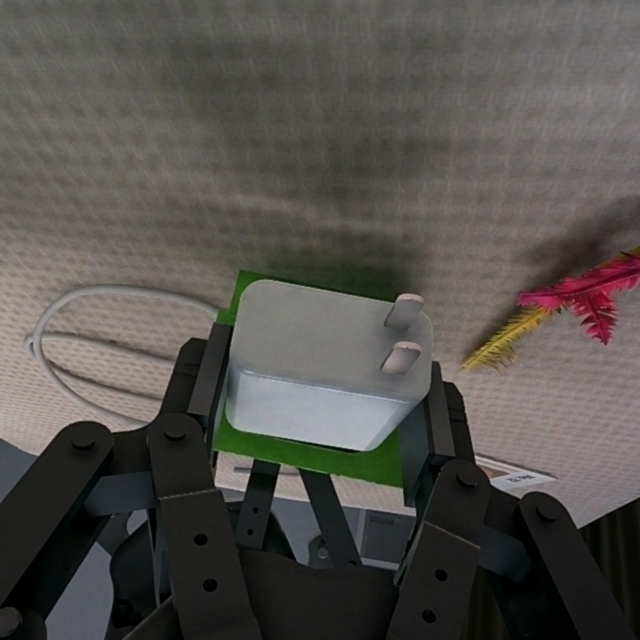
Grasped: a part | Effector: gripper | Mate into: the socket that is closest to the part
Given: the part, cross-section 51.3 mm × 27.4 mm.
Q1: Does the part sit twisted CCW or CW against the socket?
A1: It sits twisted 3° CCW.
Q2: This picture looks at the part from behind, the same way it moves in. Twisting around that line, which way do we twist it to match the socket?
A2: Clockwise.
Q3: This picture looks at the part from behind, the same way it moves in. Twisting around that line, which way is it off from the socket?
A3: Counterclockwise.
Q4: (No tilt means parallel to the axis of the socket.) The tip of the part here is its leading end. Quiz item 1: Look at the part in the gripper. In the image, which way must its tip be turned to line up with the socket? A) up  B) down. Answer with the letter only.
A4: A
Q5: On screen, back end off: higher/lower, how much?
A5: Higher, 17°
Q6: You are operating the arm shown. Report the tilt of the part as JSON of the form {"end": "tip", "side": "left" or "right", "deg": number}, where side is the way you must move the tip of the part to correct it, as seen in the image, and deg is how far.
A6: {"end": "tip", "side": "right", "deg": 6}
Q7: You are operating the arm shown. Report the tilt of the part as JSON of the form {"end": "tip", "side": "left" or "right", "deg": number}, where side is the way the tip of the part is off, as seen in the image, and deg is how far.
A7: {"end": "tip", "side": "left", "deg": 6}
